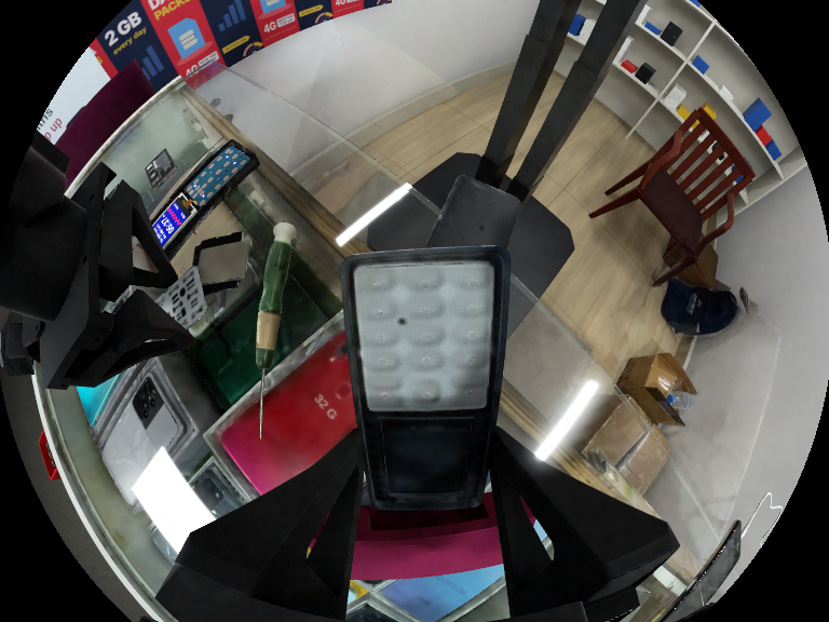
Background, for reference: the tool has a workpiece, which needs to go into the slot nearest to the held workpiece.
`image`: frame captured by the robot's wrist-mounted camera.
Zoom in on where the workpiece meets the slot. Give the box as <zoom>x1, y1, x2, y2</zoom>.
<zoom>130, 122, 630, 622</zoom>
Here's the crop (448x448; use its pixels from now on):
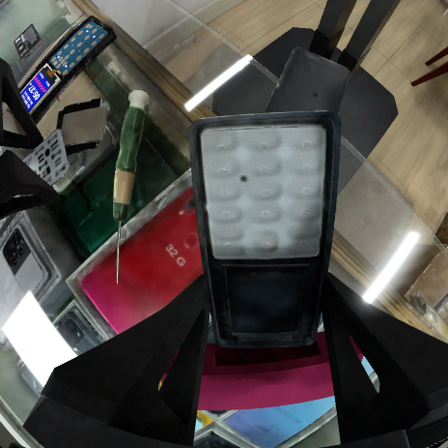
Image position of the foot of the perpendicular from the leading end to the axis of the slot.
(266, 349)
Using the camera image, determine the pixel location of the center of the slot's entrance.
(267, 355)
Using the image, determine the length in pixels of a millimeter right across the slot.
1.9
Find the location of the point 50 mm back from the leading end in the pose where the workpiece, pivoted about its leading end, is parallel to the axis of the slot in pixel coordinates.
(262, 266)
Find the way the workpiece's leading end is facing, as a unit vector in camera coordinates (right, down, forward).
[0.03, 0.96, 0.27]
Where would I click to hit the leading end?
(265, 344)
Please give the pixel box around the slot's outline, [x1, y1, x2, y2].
[212, 341, 321, 366]
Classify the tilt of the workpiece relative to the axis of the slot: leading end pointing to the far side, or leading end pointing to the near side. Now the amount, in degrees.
Far side, 7°
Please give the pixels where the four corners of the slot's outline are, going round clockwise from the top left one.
(213, 351), (316, 341), (321, 354), (212, 366)
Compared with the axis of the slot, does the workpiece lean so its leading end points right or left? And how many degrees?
Left, 1°
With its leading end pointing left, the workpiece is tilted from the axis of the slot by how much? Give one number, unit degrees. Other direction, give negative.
+1
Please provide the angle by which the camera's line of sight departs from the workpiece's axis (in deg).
35°
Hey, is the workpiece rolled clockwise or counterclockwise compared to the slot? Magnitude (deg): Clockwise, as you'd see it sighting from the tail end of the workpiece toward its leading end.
Clockwise, 6°
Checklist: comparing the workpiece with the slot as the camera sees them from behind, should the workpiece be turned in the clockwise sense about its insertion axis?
No
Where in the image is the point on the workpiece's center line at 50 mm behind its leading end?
(264, 273)
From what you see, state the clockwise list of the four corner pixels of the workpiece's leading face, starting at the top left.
(219, 340), (310, 338), (312, 346), (218, 347)
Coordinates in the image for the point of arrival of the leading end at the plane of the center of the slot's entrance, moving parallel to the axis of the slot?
(265, 350)
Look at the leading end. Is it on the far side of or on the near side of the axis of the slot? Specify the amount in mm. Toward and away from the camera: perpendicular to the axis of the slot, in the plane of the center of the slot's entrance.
Far side, 4 mm
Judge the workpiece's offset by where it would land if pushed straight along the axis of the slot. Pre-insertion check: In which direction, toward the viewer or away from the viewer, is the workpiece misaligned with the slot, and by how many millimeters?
Away from the viewer, 4 mm
